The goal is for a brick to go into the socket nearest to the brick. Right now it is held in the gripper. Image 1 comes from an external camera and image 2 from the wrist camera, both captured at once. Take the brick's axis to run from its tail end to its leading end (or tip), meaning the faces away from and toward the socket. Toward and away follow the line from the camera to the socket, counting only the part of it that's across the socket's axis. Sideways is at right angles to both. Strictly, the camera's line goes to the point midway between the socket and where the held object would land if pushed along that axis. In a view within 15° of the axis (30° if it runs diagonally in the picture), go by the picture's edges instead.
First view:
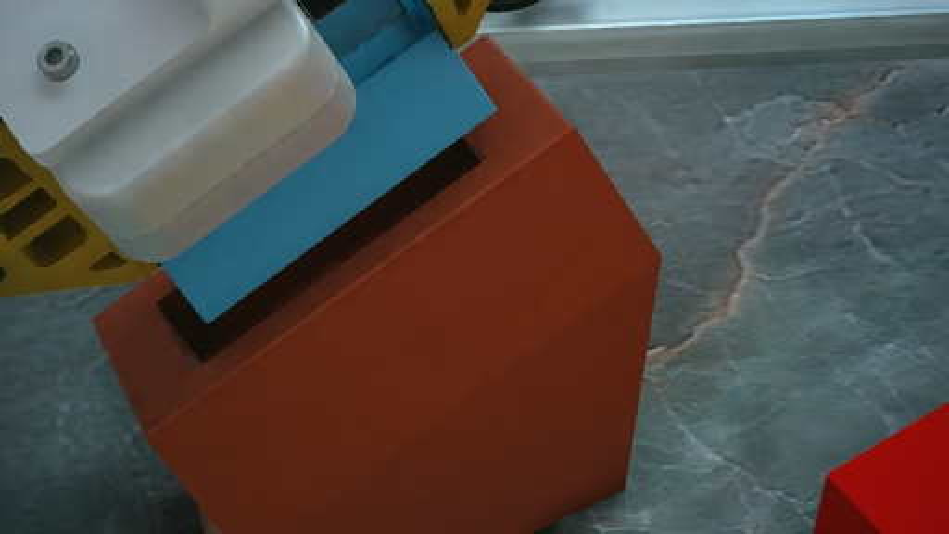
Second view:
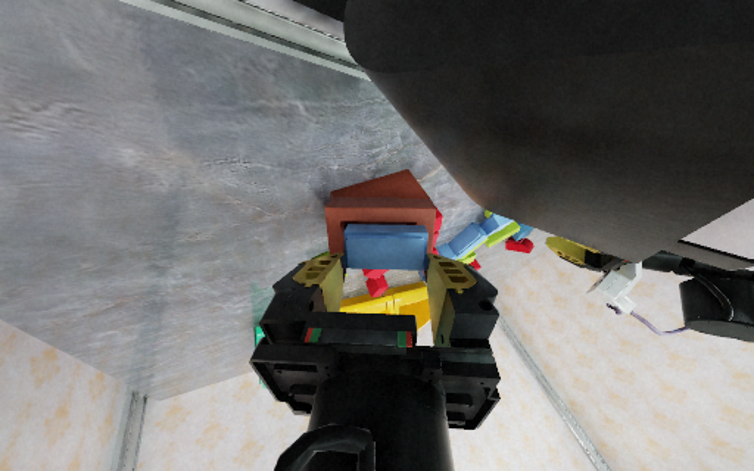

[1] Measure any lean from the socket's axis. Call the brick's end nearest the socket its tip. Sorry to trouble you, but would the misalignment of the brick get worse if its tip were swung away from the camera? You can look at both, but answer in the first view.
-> No
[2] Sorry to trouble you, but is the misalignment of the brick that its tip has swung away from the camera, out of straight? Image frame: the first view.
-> No
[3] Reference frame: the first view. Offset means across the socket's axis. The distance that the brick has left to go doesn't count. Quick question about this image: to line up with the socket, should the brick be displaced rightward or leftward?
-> It should be displaced leftward.
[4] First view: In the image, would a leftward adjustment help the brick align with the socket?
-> Yes
